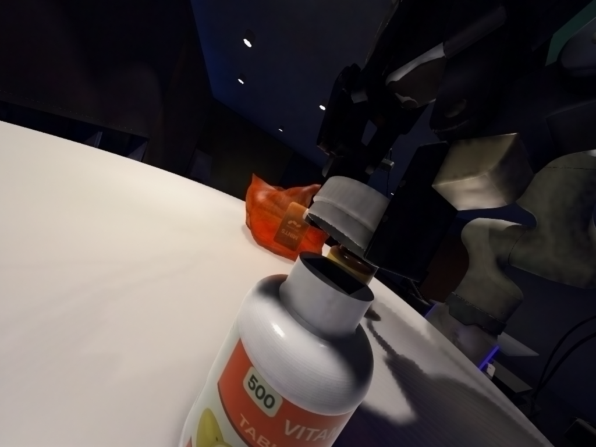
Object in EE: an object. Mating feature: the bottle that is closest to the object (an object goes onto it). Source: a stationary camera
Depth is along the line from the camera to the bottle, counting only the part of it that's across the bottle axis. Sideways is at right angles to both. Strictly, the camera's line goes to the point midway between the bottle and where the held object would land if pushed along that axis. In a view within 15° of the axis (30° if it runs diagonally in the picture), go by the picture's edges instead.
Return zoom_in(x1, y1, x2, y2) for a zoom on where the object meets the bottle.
zoom_in(250, 180, 440, 370)
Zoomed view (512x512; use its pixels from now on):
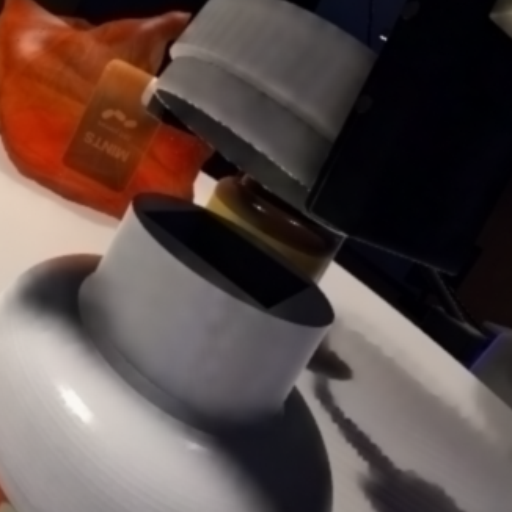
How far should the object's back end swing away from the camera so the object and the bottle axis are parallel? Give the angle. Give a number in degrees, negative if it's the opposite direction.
-12.9
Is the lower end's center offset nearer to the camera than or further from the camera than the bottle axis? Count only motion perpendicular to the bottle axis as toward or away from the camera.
Further
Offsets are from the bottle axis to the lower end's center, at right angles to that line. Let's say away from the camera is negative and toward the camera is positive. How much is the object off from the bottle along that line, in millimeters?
-4 mm
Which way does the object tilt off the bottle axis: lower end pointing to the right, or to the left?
Left
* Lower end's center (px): (243,159)
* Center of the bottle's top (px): (229,248)
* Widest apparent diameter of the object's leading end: 249 px
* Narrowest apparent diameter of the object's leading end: 27 px
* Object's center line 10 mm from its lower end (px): (283,108)
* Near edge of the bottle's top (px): (214,286)
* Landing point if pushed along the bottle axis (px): (206,226)
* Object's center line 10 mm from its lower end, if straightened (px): (275,101)
